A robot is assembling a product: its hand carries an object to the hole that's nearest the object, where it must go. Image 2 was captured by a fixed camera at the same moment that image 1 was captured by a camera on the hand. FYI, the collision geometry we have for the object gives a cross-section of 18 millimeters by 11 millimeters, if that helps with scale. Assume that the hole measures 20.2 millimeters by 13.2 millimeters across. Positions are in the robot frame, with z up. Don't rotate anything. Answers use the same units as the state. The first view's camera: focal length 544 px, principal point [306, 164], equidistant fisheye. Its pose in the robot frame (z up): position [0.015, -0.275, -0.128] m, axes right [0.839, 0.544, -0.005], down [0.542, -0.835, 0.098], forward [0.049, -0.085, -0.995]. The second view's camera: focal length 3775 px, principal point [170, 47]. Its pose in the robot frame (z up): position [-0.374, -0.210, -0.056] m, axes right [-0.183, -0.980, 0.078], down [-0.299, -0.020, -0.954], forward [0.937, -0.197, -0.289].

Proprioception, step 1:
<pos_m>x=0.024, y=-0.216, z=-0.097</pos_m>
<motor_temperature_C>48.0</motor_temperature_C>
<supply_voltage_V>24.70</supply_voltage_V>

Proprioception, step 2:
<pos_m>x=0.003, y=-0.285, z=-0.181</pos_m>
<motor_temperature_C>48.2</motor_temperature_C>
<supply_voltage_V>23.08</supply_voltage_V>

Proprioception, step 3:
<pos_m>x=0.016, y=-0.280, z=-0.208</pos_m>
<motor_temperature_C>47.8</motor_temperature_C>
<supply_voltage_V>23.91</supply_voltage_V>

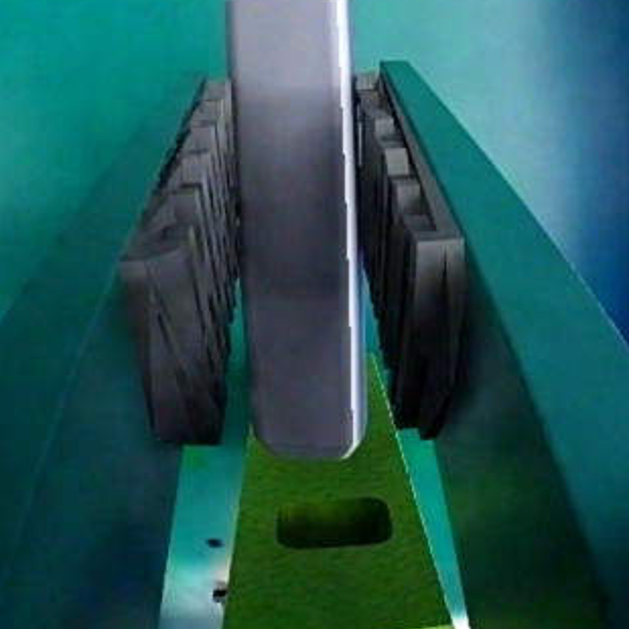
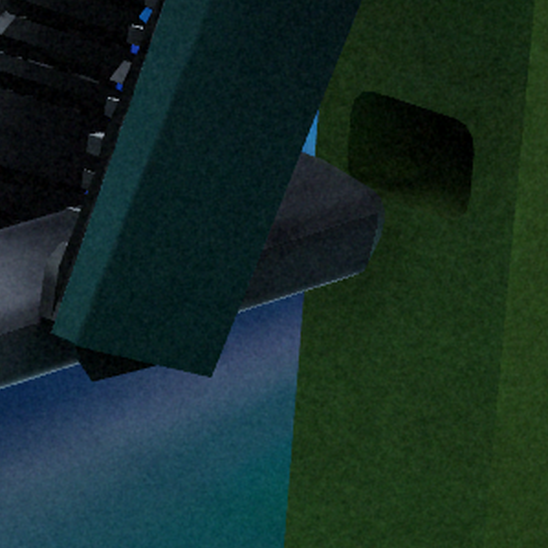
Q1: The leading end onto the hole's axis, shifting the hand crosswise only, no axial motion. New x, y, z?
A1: x=0.019, y=-0.278, z=-0.206
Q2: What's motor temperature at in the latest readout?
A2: 47.8 C
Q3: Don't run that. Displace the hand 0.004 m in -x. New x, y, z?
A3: x=0.012, y=-0.280, z=-0.208
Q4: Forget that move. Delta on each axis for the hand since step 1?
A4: x=-0.008, y=-0.064, z=-0.111
